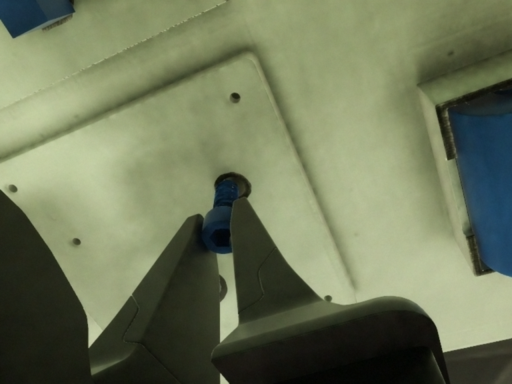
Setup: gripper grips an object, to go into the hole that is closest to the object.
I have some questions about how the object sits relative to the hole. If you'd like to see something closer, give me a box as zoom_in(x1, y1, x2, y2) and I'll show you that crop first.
zoom_in(170, 150, 270, 250)
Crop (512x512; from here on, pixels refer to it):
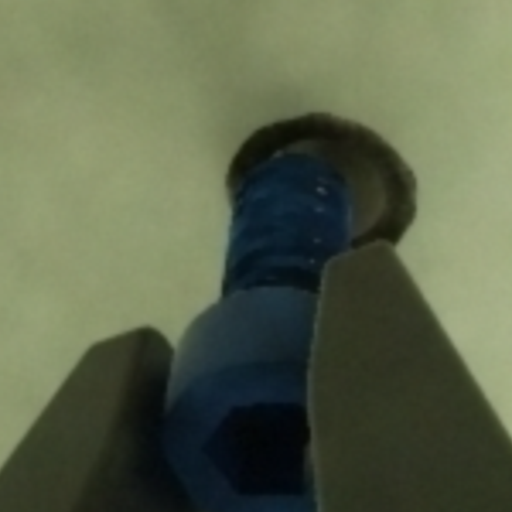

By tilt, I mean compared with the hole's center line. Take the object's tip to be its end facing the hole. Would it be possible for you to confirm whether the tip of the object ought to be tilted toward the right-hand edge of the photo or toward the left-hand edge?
It ought to be tilted toward the right-hand edge.

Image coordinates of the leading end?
(293, 201)

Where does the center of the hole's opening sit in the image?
(321, 194)

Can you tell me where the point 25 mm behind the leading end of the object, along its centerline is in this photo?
(271, 421)

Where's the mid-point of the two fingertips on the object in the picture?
(262, 359)

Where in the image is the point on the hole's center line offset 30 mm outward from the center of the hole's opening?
(259, 461)

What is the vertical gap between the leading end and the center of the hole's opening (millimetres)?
1.4 mm

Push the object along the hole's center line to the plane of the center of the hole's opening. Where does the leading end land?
(296, 191)
